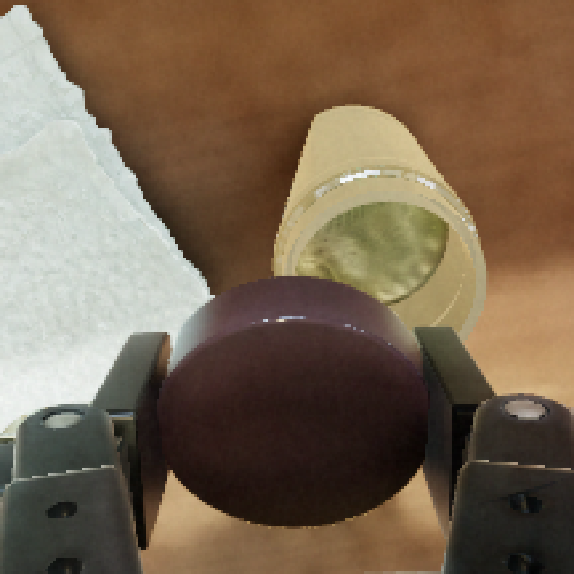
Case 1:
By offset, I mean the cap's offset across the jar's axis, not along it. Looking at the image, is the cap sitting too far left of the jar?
Yes

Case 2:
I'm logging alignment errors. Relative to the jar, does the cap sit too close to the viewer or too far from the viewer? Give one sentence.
It sits too far from the viewer.

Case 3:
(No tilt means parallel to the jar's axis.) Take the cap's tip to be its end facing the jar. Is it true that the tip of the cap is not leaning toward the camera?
No

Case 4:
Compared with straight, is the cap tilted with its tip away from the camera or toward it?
It's tilted with its tip toward the camera.
